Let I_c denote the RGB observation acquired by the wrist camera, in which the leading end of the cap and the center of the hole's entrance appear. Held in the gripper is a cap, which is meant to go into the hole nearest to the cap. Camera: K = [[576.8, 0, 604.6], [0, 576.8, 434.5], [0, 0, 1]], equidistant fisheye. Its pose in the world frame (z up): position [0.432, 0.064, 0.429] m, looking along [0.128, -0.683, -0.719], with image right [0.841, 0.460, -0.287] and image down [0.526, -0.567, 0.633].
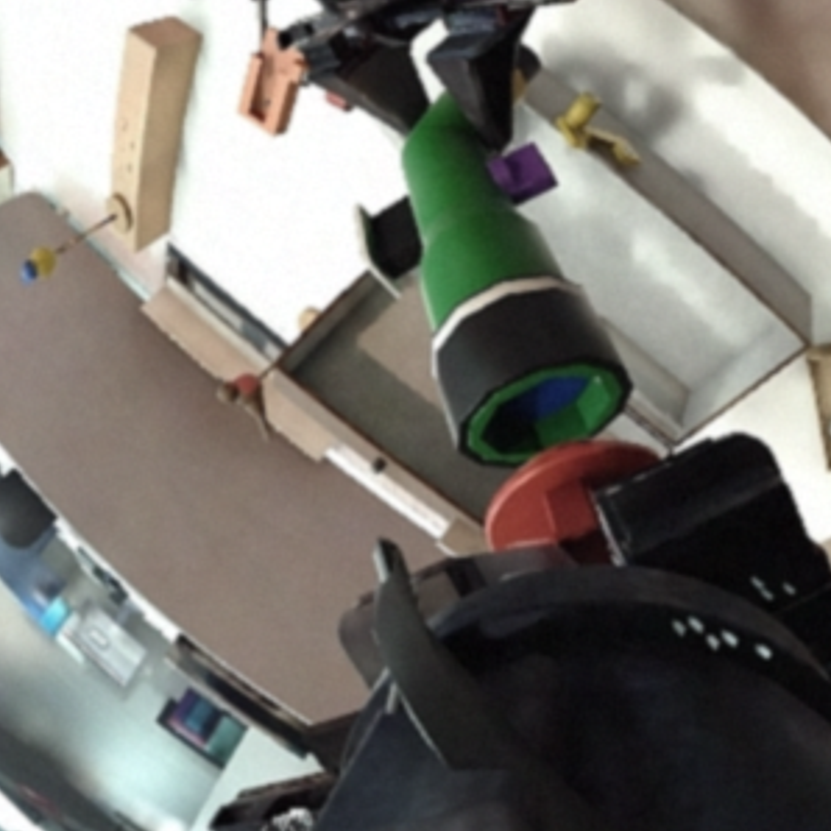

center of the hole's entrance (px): [546, 418]
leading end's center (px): [573, 484]
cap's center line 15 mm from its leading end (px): [587, 523]
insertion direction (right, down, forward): [-0.38, -0.82, 0.42]
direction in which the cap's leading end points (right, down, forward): [-0.30, -0.68, 0.67]
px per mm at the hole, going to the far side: 1.5
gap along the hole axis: 25.1 mm
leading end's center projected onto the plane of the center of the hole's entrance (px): [545, 418]
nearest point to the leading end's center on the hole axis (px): [574, 485]

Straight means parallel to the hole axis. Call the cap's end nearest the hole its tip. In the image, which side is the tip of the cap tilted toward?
Right

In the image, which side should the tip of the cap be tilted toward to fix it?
Left

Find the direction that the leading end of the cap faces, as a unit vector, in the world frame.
[-0.53, -0.20, -0.83]

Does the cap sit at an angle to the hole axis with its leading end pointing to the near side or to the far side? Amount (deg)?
16 degrees to the far side

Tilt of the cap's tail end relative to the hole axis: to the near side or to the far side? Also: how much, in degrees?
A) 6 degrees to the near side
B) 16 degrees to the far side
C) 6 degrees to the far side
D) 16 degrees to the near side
D

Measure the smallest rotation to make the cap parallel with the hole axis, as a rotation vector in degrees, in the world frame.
[8, 12, -8]
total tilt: 17 degrees
